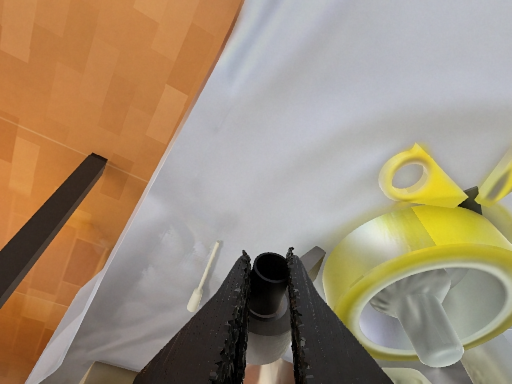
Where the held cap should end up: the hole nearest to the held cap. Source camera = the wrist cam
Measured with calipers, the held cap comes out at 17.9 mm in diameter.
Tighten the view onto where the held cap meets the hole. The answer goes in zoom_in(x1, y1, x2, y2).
zoom_in(200, 260, 300, 360)
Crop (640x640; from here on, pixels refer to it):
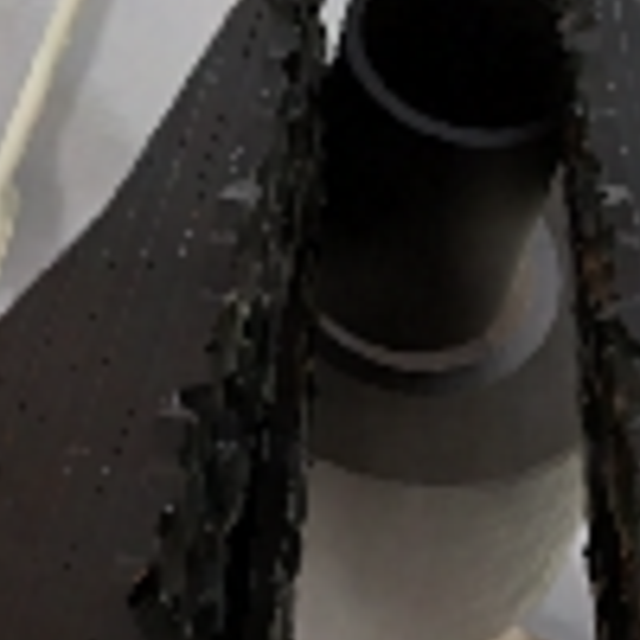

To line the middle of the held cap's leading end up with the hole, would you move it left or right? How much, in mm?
right, 0.8 mm

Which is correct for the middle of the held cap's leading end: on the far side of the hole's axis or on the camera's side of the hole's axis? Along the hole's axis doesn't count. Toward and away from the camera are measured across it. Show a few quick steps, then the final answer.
Leading end at (400, 259), hole at (411, 257)
Gap along the axis ≈ 1.8 mm
Pushed straight in, it lands at (396, 273)
Its miss has a component of 19.5 px towards the camera
Scale that way ≈ 10.61 px/mm
Offset = 19.5 / 10.61 = 1.8 mm
=> camera's side

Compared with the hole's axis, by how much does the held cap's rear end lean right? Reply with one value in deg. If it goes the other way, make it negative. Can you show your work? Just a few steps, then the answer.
Leading end at (400, 259)
20 mm back along its center line: (452, 89)
If it were straight, that would be at (443, 88)
The difference has a component of 8.7 px right
At about 13.84 px/mm, that's 8.7 / 13.84 = 0.6 mm
Its rear end leans asin(0.6 / 20) = 2° that way, so its leading end points left
=> 2

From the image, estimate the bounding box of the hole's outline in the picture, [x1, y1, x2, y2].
[287, 154, 535, 370]

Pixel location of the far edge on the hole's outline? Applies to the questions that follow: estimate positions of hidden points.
(436, 160)

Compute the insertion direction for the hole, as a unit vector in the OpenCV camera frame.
[-0.15, 0.82, 0.56]
